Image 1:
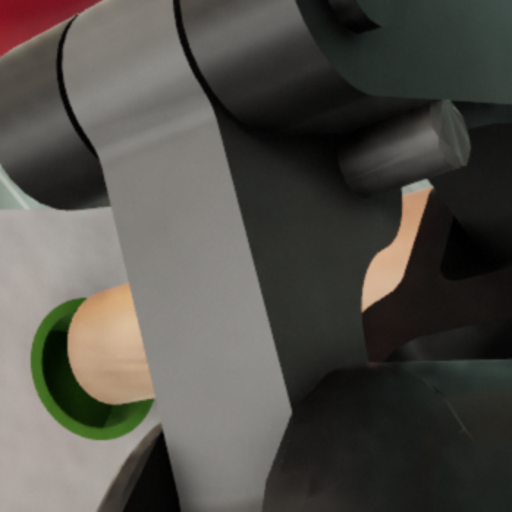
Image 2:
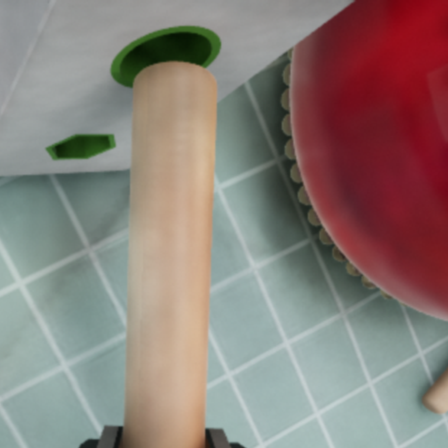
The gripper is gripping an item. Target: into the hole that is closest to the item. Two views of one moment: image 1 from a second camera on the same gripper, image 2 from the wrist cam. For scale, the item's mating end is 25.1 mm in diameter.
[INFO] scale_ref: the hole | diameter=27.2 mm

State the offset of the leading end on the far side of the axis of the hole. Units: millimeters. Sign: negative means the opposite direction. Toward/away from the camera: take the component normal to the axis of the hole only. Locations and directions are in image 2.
1.8
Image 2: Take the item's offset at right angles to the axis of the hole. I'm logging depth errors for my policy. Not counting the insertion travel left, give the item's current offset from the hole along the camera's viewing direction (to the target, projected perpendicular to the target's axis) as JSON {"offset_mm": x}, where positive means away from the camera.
{"offset_mm": 1.8}
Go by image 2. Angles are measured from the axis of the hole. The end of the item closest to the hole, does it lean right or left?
It leans right.
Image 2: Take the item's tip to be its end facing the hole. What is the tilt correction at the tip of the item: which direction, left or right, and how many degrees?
Left, 13°
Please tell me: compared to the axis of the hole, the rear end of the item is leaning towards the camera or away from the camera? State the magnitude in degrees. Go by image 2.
Away, 1 degree
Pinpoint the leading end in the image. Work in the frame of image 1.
[104, 348]
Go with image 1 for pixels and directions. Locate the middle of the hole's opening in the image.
[96, 366]
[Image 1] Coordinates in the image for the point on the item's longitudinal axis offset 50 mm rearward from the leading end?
[280, 304]
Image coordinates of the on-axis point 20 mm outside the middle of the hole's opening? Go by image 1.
[146, 336]
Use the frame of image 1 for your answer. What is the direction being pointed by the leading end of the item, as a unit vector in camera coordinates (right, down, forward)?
[-0.80, 0.31, 0.51]
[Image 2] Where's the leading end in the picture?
[175, 76]
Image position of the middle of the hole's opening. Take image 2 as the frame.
[165, 61]
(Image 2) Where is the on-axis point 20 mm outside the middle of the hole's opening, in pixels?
[178, 132]
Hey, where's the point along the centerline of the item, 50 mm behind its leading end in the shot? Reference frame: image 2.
[169, 250]
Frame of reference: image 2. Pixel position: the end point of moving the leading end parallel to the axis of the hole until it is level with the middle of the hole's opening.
[172, 62]
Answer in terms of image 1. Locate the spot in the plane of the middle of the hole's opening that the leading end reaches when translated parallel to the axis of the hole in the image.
[94, 354]
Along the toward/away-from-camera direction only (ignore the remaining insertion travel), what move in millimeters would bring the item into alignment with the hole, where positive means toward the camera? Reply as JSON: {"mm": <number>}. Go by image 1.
{"mm": 1.0}
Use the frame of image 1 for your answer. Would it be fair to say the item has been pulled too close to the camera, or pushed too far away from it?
pushed
